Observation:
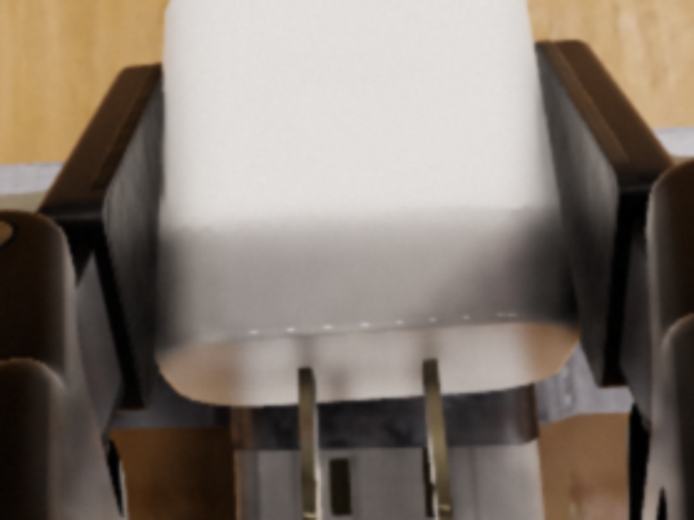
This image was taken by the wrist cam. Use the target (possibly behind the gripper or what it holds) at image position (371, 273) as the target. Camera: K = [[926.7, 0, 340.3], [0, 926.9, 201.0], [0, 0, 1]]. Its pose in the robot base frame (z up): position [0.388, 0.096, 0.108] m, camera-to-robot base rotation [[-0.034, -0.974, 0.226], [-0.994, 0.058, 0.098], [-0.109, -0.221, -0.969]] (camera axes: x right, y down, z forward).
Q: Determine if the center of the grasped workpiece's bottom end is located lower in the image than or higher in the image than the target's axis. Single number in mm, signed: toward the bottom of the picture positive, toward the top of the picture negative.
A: -3
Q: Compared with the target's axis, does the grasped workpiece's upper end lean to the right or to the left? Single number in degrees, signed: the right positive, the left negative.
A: 3.0
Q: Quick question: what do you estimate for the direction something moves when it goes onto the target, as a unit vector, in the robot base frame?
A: [0.00, 0.00, -1.00]
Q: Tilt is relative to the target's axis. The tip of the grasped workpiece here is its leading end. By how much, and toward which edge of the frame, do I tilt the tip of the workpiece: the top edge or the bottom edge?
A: 12.0° toward the top edge
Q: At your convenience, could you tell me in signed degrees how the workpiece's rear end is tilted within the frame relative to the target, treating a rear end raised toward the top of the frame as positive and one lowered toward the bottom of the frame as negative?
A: +12.0°
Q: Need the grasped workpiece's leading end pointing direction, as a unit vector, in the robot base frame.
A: [-0.21, 0.06, -0.98]
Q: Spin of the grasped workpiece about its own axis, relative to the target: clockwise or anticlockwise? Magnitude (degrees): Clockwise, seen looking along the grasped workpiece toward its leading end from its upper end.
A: Anticlockwise, 1.4 degrees
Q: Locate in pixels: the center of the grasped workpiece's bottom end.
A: x=360, y=236
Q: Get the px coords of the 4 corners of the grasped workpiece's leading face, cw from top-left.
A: x=226, y=103, x=476, y=85, x=517, y=391, x=226, y=410
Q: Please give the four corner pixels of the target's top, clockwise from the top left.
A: x=228, y=119, x=499, y=98, x=530, y=445, x=234, y=458
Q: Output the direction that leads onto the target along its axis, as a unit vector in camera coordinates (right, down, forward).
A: [0.11, 0.22, 0.97]
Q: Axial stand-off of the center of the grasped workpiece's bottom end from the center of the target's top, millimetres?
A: Can't tell exactly from nearly end-on: probably 2 to 16 mm. A look from the side would settle it.
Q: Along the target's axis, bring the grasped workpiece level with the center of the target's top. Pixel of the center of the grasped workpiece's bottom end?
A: x=368, y=251
